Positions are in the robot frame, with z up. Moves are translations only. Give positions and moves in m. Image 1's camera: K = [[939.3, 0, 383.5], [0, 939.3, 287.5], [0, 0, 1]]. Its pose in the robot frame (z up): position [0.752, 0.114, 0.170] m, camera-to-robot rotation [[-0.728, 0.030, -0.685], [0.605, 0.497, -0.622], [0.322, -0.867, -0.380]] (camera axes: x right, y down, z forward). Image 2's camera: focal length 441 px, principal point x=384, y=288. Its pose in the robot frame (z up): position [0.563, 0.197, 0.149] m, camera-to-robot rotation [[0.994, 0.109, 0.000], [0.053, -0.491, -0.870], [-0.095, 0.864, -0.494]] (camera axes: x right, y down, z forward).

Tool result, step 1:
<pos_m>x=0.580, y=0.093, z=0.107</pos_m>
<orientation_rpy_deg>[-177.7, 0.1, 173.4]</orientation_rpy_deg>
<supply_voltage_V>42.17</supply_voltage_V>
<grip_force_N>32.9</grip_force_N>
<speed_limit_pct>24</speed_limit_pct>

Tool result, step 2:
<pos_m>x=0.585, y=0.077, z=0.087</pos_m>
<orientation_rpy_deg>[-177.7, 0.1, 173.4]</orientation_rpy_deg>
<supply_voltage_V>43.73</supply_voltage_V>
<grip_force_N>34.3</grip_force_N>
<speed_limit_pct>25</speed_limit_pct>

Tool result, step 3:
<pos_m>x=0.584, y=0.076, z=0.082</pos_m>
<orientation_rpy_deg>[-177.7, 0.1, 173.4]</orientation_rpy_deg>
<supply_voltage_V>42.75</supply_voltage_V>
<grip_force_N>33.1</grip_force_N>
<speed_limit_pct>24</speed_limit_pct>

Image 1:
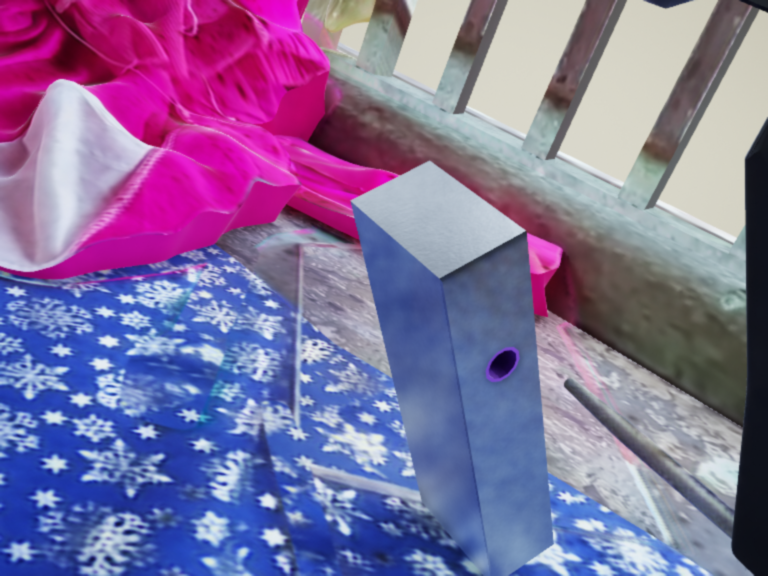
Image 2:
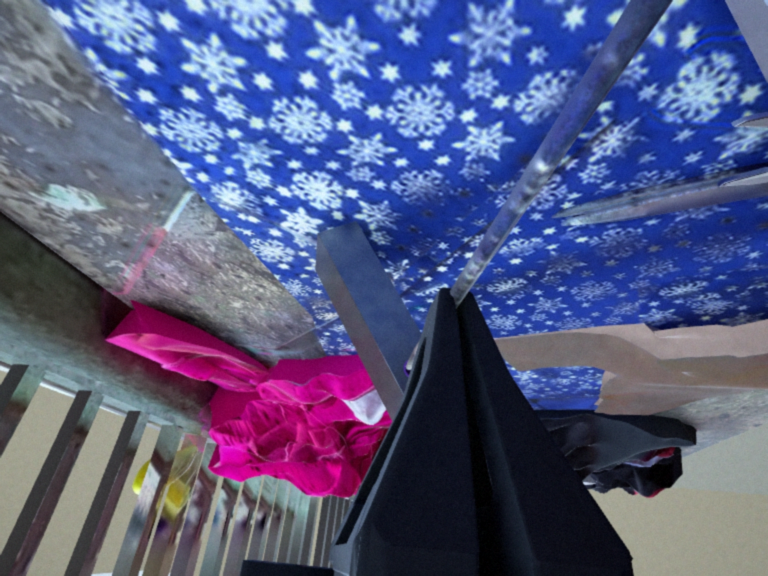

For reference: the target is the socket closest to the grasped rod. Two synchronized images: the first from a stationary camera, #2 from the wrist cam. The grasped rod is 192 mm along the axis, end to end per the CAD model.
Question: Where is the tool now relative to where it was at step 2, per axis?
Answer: x=-0.001, y=-0.001, z=-0.005
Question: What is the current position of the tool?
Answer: x=0.584, y=0.076, z=0.082
